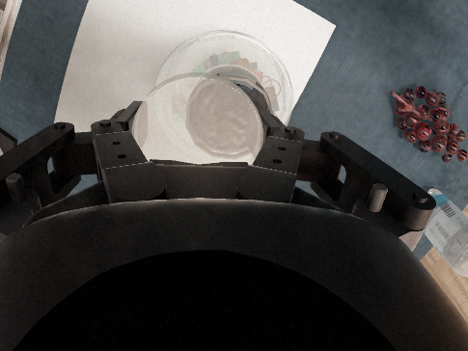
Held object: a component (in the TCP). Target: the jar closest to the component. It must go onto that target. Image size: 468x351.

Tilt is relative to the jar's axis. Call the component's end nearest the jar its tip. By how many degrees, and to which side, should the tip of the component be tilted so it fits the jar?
5° to the right
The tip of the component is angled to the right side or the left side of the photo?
It is angled to the left side.
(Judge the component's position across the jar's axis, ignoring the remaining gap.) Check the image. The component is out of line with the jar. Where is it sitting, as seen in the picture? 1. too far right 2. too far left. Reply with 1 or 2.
2
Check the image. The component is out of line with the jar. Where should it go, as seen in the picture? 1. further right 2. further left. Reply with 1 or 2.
1
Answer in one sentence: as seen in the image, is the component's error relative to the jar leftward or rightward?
Its error is leftward.
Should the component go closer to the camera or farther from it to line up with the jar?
Farther
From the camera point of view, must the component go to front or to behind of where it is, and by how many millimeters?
To behind, 3.4 mm
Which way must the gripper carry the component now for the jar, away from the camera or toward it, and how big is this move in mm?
Away from the camera, 3.4 mm.
